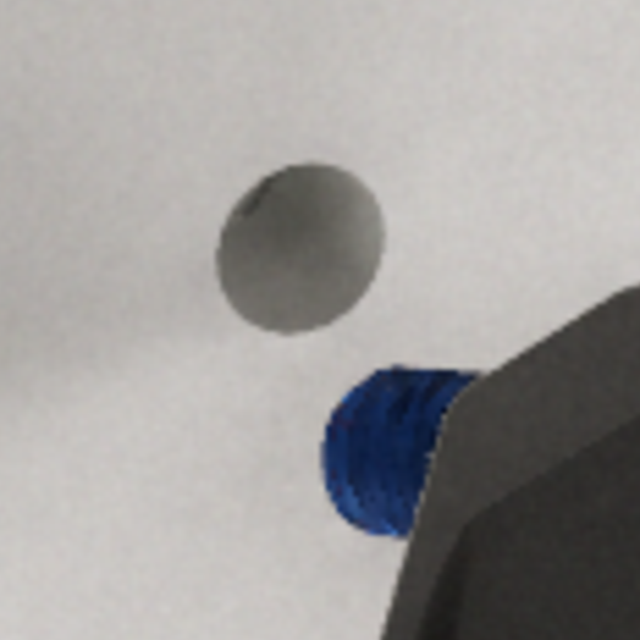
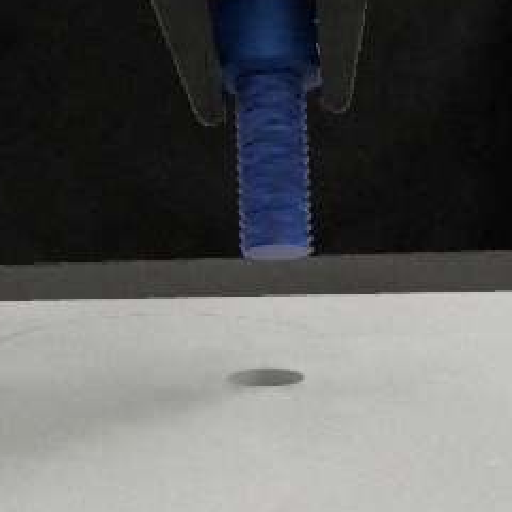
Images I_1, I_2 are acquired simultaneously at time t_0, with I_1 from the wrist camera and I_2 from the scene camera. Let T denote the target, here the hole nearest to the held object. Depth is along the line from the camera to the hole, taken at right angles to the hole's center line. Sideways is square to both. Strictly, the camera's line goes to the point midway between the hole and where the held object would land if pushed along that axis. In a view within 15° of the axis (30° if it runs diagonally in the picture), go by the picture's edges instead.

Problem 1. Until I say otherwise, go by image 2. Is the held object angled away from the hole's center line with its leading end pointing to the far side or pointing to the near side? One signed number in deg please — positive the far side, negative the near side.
-21
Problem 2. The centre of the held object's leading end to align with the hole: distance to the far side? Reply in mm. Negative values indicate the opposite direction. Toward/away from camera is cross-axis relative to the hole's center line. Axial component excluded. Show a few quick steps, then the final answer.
Image 2: leading end at (276, 253), hole at (265, 376)
Image 1: leading end at (389, 451), hole at (302, 250)
Let g be the gap along the axis, d the offset away from image 2's camera, and s the offset to the right in image 2
s ≈ 1.3 mm
In image 2 it looks 13.7 mm out along the axis: 0.97 g + 0.24 d = 13.7
In image 1 it looks 4.5 mm across the axis (down is positive): -1.0 d - 0.08 s = 4.5
Solving: g = 15.3 mm, d = -4.6 mm
Final answer: 4.6
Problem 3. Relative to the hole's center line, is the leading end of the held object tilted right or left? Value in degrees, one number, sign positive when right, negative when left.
2
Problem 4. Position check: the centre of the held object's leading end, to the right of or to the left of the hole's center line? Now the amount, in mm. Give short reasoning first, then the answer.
Leading end at (276, 253), hole at (265, 376)
Gap along the axis ≈ 15.2 mm
Pushed straight in, it lands at (277, 386)
Its miss has a component of 11.5 px right
Scale that way ≈ 8.63 px/mm
Offset = 11.5 / 8.63 = 1.3 mm
Final answer: 1.3 mm right
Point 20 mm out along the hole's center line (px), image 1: (472, 397)
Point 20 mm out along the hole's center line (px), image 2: (264, 206)
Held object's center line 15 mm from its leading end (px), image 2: (271, 123)
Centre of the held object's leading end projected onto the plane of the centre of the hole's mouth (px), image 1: (266, 335)
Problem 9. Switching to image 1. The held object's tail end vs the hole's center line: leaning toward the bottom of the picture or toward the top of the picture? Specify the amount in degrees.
21° up
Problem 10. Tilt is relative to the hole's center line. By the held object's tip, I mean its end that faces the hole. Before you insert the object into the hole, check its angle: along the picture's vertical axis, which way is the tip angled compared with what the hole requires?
Down
